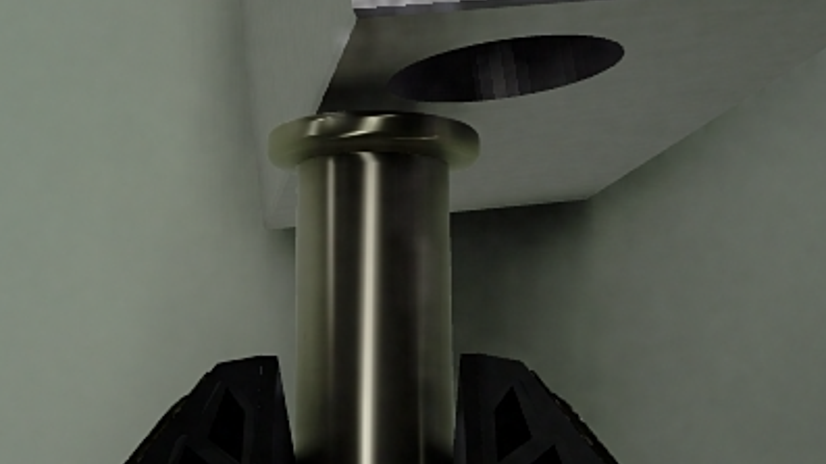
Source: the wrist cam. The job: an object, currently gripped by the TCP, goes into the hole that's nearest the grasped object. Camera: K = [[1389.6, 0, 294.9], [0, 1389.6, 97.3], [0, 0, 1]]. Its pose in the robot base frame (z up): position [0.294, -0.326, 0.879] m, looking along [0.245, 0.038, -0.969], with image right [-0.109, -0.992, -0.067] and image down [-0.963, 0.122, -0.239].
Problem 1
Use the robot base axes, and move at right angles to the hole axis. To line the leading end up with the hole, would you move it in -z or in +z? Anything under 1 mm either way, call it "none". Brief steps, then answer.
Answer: Move right ≈ 12.0 mm, along [0.00, -1.00, 0.06]
Move away from the camera ≈ -6.7 mm, along [0.00, -0.06, -1.00]
z: 12.0 × 0.06 + -6.7 × -1.0 = 7.4 mm
So: +z
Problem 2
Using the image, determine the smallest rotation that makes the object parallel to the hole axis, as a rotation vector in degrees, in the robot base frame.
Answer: [0, 0, 7]
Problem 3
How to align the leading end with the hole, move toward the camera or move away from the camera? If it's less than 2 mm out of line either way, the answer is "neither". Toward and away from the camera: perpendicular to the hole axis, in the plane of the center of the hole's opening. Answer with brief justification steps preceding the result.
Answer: Leading end at (372, 133), hole at (504, 71)
Gap along the axis ≈ 2.3 mm
Pushed straight in, it lands at (369, 108)
Its miss has a component of 18.5 px away from the camera
Scale that way ≈ 2.76 px/mm
Offset = 18.5 / 2.76 = 6.7 mm
So: Toward
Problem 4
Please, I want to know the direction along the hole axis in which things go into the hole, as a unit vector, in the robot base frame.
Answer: [1.00, 0.00, 0.00]
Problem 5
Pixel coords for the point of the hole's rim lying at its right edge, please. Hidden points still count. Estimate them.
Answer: (624, 54)
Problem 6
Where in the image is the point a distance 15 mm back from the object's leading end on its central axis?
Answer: (373, 303)
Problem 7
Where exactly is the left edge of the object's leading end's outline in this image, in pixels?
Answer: (267, 135)
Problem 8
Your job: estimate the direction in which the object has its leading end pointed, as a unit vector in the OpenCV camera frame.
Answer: [0.01, -0.97, 0.25]
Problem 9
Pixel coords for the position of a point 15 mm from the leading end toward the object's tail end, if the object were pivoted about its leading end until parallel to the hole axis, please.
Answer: (393, 302)
